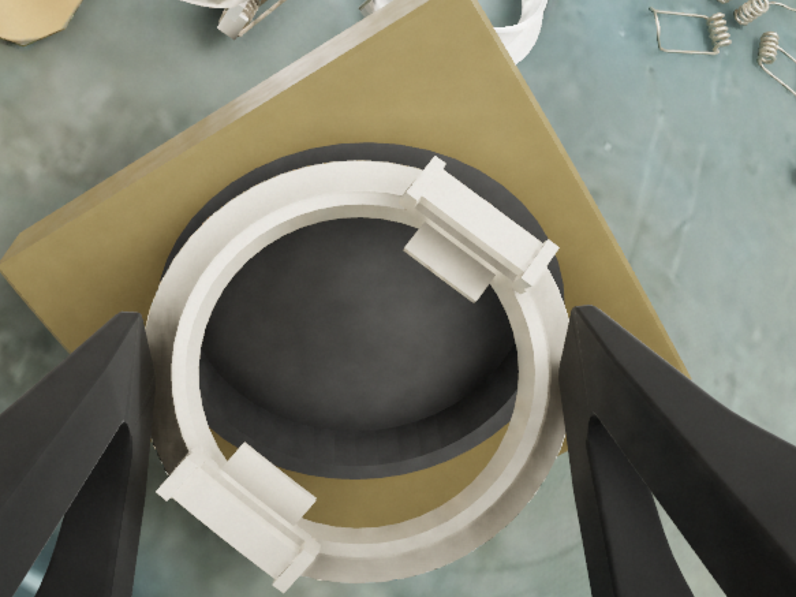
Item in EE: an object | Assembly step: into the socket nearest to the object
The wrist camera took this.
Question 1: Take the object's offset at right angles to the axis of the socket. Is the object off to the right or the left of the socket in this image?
The left

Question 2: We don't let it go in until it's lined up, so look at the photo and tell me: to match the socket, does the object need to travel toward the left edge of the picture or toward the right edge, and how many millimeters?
Toward the right edge, 1 mm

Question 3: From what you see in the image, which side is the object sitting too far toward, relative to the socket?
The left

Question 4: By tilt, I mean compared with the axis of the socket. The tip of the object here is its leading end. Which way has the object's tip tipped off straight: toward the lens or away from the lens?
Away from the lens, by 36°.

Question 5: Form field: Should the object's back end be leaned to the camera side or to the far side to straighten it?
The back end should be leaned 36° to the far side.

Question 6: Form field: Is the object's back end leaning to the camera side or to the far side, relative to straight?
The back end leans 36° to the camera side.

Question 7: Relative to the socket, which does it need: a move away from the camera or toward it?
away

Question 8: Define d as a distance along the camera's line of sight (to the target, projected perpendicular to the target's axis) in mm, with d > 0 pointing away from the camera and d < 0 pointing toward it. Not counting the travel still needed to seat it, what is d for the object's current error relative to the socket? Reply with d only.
-9

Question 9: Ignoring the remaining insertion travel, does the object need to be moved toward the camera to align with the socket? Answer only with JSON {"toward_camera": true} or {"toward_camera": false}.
{"toward_camera": false}
